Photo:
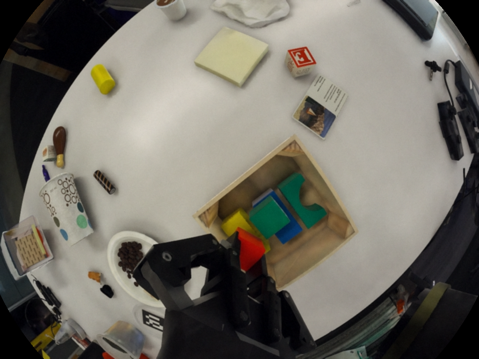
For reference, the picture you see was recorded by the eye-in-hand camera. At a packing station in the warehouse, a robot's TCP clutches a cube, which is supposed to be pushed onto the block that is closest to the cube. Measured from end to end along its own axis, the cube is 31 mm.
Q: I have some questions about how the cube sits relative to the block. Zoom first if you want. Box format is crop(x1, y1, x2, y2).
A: crop(180, 190, 280, 290)
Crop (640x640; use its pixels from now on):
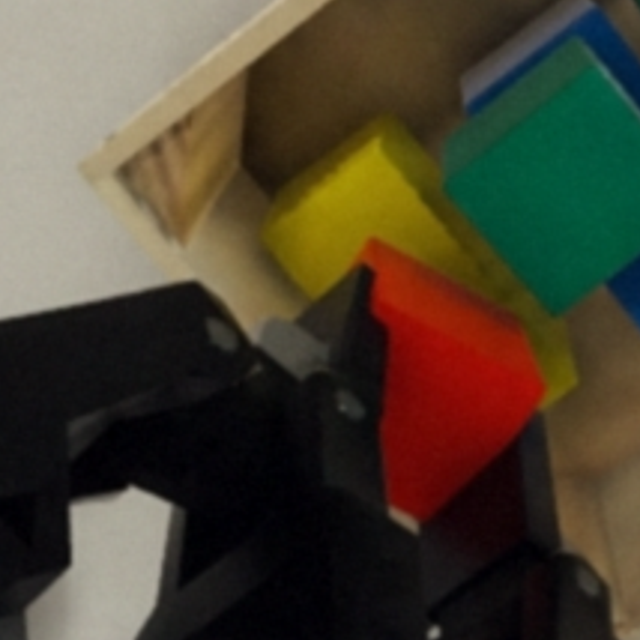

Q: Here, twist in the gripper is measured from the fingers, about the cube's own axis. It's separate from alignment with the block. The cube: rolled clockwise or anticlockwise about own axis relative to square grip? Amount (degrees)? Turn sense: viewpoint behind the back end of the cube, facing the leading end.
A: 12° anticlockwise

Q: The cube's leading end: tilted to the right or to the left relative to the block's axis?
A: left

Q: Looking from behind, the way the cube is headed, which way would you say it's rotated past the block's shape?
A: Counterclockwise.

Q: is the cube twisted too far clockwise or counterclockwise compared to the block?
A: counterclockwise

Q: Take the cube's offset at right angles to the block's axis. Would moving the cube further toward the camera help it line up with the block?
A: No

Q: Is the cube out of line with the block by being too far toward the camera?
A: Yes

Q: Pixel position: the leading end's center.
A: (401, 340)

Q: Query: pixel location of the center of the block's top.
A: (420, 314)

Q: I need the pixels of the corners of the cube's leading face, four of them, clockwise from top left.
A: (370, 231), (518, 313), (429, 440), (283, 365)

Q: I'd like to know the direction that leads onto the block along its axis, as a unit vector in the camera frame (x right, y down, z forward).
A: [0.06, -0.08, 1.00]

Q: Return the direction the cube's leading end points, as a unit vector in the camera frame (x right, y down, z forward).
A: [-0.05, -0.06, 1.00]

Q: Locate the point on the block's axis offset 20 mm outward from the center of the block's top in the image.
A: (417, 360)

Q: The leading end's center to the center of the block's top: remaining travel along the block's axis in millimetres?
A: 18 mm

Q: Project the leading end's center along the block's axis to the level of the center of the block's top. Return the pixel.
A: (405, 300)

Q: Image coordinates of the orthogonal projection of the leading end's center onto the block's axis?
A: (417, 355)

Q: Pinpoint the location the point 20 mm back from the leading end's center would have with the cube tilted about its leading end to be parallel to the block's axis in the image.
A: (395, 393)
